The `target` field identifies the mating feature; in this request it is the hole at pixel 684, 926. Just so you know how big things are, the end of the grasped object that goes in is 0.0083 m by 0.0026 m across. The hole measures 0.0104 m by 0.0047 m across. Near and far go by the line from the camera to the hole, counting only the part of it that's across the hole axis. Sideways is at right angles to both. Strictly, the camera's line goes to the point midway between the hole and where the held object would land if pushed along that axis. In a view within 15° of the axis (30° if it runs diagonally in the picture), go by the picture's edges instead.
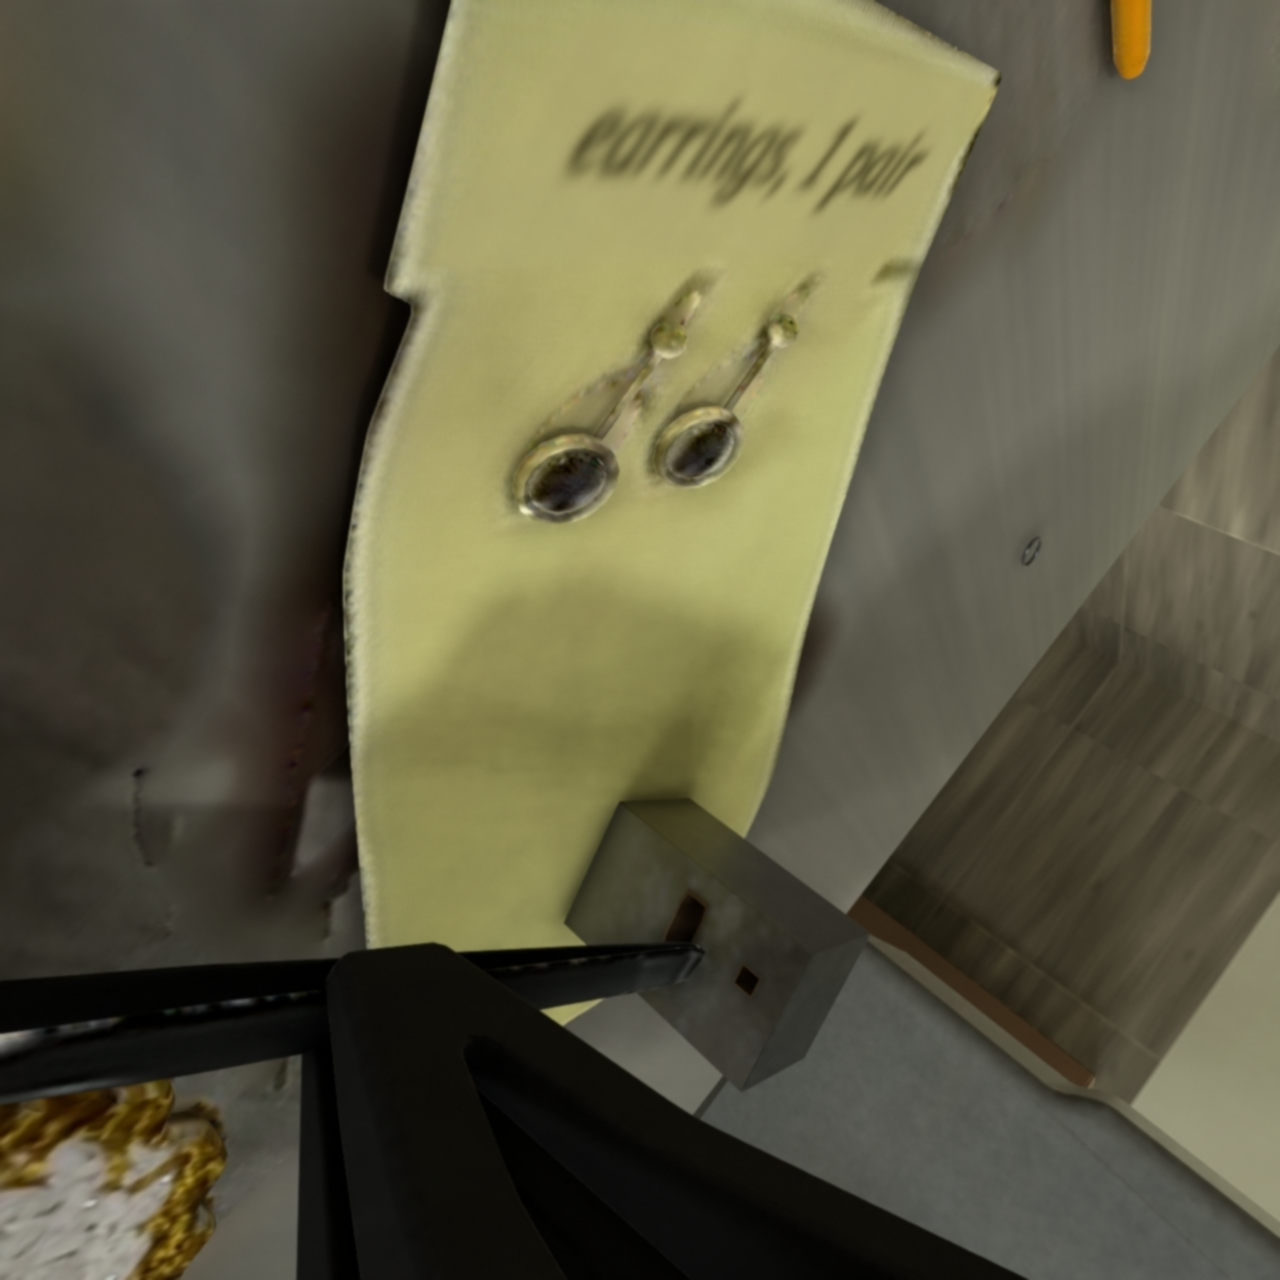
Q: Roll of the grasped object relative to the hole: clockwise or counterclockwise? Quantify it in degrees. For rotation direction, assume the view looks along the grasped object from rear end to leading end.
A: Clockwise, 8°
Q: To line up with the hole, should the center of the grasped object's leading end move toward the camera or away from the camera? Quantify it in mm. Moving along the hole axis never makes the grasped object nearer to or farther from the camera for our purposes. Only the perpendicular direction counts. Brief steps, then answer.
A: Leading end at (692, 962), hole at (684, 926)
Gap along the axis ≈ 5.4 mm
Pushed straight in, it lands at (711, 956)
Its miss has a component of 17.9 px toward the camera
Scale that way ≈ 4.98 px/mm
Offset = 17.9 / 4.98 = 3.6 mm
Final answer: Away, 3.6 mm
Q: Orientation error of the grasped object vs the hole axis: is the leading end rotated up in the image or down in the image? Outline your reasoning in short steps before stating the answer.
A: Leading end at (692, 962)
50 mm back along its center line: (447, 990)
If it were straight, that would be at (447, 1040)
The difference has a component of 48.2 px up in the image
At about 9.13 px/mm, that's 48.2 / 9.13 = 5.3 mm
Its rear end leans asin(5.3 / 50) = 6° that way, so its leading end points down in the image
Final answer: Down
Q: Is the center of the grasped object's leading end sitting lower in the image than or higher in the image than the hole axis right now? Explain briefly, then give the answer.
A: Leading end at (692, 962), hole at (684, 926)
Gap along the axis ≈ 5.4 mm
Pushed straight in, it lands at (711, 956)
Its miss has a component of 36.2 px down in the image
Scale that way ≈ 6.44 px/mm
Offset = 36.2 / 6.44 = 5.6 mm
Final answer: Lower
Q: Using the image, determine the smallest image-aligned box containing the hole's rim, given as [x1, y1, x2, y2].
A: [663, 895, 705, 958]
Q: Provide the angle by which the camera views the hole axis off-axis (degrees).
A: 36°
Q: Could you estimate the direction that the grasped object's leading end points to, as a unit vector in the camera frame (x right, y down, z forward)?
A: [0.61, 0.20, 0.77]
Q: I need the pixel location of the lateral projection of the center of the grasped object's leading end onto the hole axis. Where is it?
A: (665, 931)
